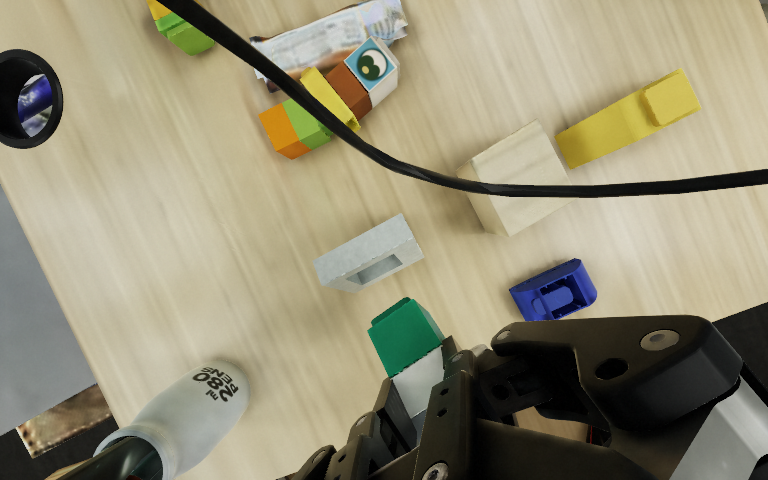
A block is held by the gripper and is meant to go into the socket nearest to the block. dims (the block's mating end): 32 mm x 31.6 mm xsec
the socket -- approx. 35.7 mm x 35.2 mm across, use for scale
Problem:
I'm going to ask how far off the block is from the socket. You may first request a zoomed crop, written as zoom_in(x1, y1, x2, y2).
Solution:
zoom_in(270, 220, 480, 430)
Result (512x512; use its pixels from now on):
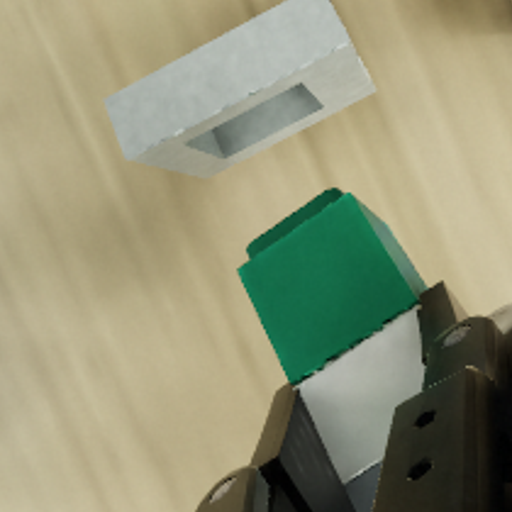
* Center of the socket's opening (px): [258, 124]
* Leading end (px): [306, 228]
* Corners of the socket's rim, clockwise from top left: [181, 144], [300, 81], [325, 106], [224, 159]
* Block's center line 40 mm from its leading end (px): [393, 385]
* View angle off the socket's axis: 75 degrees
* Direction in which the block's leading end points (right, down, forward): [-0.44, -0.69, 0.57]
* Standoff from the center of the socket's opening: 3.3 cm
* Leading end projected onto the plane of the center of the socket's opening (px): [253, 111]
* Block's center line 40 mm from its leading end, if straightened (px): [381, 392]
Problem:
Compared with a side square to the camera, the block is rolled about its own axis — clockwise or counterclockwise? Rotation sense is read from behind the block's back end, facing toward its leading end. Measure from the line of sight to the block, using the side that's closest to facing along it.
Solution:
Counterclockwise
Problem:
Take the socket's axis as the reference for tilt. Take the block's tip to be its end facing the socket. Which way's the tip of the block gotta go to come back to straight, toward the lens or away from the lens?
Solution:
Toward
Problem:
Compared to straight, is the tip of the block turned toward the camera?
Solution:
No
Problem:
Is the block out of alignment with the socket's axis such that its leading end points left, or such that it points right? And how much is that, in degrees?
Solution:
Left, 4 degrees
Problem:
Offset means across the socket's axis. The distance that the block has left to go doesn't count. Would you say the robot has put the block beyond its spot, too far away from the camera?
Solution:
No
